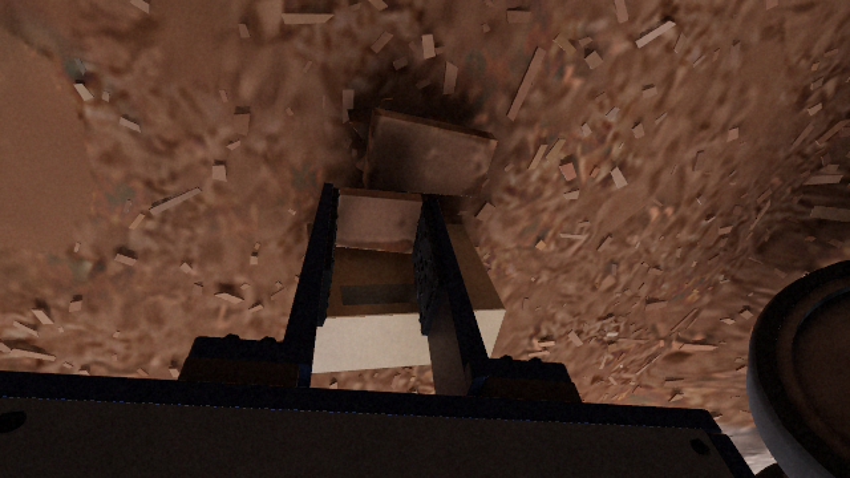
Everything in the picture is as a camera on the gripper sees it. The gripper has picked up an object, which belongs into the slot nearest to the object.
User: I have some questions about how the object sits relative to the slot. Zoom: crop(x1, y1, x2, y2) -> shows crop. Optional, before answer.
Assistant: crop(290, 140, 510, 360)
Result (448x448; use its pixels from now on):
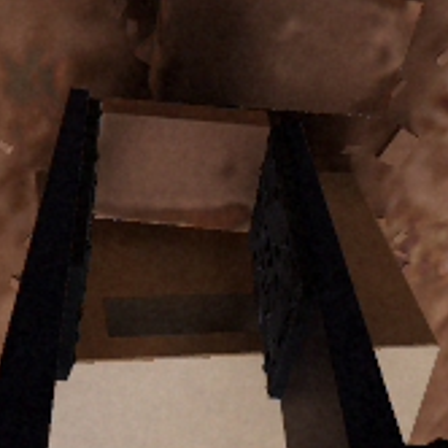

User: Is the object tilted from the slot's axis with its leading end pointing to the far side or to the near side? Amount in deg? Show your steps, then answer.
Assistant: If it were straight, the object would be seen about 54° from end-on
It's seen about 62° from end-on
Its rear end leans 62 - 54 = 8° to the far side, so its leading end points to the near side
So: near side, 8°

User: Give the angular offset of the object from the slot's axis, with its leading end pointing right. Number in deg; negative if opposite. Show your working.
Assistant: Leading end at (169, 218)
20 mm back along its center line: (177, 128)
If it were straight, that would be at (177, 135)
The difference has a component of 1.3 px left
At about 5.16 px/mm, that's 1.3 / 5.16 = 0.3 mm
Its rear end leans asin(0.3 / 20) = 1° that way, so its leading end points right
So: 1

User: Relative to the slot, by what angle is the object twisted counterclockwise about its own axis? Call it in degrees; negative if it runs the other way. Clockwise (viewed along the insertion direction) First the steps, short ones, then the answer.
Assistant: Across its leading end, its midline runs from (88, 212) to (248, 223)
Matched to the slot, that would run from (88, 217) to (246, 218)
So it's rolled about 8° clockwise
So: -8

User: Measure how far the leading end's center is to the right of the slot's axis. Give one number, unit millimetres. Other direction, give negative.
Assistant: -7.9

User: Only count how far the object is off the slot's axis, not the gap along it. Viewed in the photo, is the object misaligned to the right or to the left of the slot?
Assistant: Left

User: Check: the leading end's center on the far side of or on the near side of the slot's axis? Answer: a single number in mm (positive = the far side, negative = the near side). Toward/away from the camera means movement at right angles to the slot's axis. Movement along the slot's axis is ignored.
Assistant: 8.0

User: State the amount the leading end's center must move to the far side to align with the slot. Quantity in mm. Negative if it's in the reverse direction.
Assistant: -8.0

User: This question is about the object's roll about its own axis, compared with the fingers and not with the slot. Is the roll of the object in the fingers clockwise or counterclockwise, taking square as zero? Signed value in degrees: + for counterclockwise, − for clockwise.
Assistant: -2
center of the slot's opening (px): (196, 313)
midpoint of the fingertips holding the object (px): (177, 163)
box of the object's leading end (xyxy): [86, 203, 249, 232]
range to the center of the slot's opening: 20.8 cm
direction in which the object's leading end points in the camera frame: [-0.13, 0.89, 0.44]
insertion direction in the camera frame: [-0.15, 0.81, 0.57]
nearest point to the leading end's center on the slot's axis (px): (205, 246)
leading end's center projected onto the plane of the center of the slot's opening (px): (162, 284)
